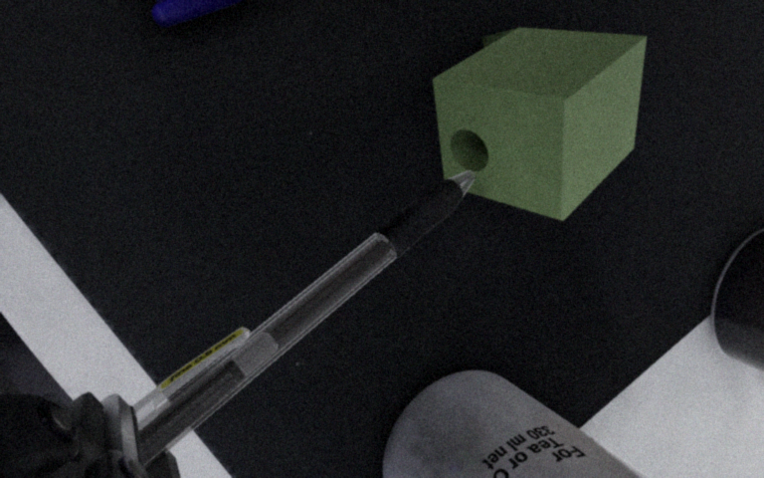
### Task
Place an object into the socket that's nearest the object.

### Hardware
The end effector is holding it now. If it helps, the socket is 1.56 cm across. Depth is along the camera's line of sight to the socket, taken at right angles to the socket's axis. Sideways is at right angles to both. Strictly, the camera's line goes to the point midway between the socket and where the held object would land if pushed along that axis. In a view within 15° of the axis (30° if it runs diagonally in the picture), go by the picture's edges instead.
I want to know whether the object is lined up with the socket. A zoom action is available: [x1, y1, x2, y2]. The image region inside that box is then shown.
[410, 70, 600, 260]
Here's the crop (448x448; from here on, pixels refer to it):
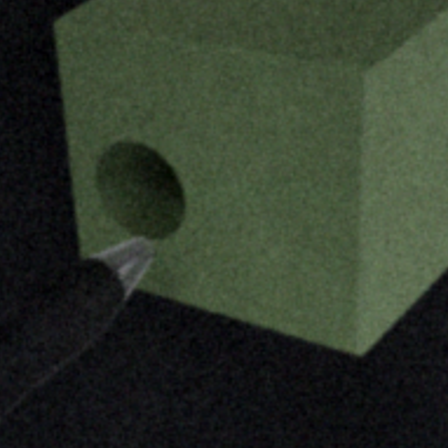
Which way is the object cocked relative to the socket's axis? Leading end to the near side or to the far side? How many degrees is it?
8.8° to the near side
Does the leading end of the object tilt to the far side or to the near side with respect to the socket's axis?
Near side
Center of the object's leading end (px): (145, 246)
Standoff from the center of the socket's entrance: 8 mm
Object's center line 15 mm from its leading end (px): (73, 305)
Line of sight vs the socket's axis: 45.5°
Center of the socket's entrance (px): (139, 191)
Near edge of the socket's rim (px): (171, 166)
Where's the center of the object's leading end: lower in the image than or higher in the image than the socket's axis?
Lower
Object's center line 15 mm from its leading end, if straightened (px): (80, 298)
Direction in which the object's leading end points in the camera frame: [0.72, -0.58, 0.39]
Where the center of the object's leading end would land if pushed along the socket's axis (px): (177, 221)
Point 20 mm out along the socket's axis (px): (53, 255)
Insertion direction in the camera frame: [0.67, -0.52, 0.53]
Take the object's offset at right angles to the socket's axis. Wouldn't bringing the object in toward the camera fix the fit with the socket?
No
